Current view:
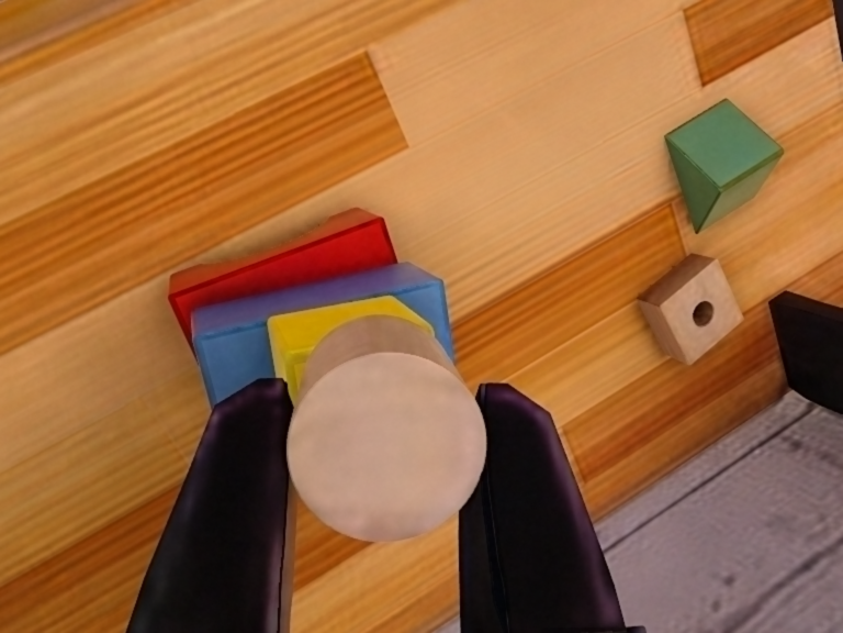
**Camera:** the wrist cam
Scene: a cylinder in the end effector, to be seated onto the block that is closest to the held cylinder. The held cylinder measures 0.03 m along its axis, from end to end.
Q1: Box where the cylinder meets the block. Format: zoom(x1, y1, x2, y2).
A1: zoom(200, 253, 580, 633)
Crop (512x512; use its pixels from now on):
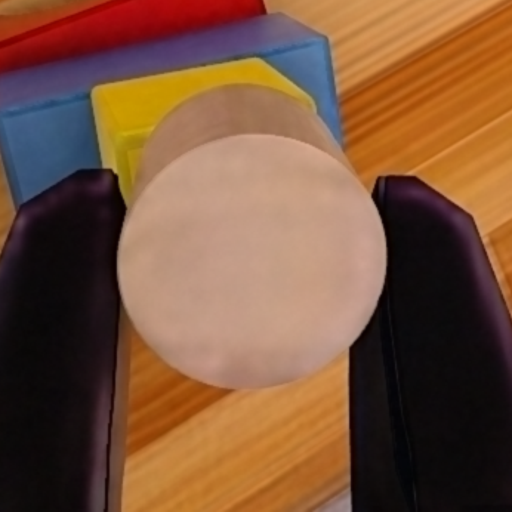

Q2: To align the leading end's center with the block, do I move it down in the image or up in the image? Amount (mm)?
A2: down, 7.0 mm

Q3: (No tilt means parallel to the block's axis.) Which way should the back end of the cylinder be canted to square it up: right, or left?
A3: It should be canted right.

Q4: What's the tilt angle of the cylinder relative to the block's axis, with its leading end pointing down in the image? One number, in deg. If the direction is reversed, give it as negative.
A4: 4.6

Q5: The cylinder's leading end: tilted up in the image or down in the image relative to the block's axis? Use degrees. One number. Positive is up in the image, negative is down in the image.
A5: -4.6
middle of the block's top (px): [230, 209]
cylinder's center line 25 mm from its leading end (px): [251, 249]
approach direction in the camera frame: [-0.33, -0.24, 0.91]
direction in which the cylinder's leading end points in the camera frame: [-0.11, -0.18, 0.98]
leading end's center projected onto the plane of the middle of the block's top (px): [226, 164]
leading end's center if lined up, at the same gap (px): [245, 231]
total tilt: 13.5°
